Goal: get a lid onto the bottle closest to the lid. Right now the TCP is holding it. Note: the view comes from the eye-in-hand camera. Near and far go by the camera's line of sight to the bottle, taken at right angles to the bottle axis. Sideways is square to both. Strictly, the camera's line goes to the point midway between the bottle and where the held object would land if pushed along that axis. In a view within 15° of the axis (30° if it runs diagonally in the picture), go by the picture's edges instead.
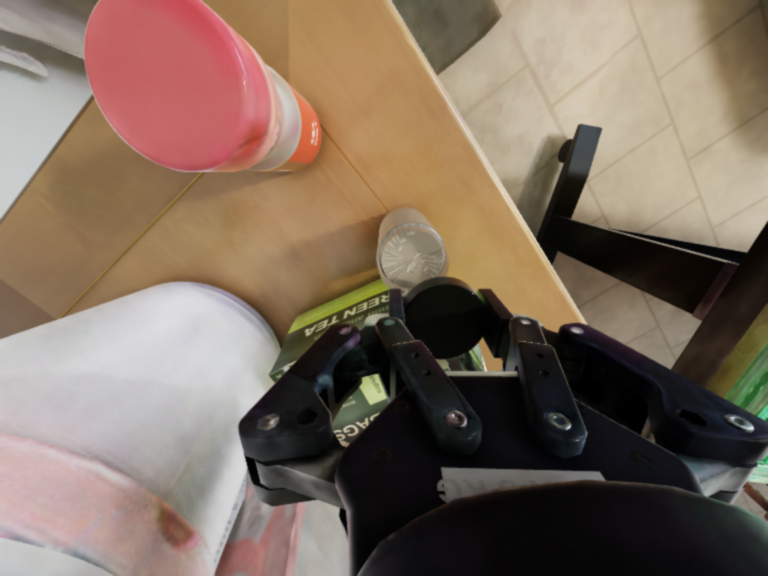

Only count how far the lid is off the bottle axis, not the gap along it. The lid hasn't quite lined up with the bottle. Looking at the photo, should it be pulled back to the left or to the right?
It should be pulled back to the left.

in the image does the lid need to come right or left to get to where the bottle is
left

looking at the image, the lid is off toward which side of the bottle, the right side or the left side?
the right side

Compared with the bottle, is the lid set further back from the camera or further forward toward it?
Further back
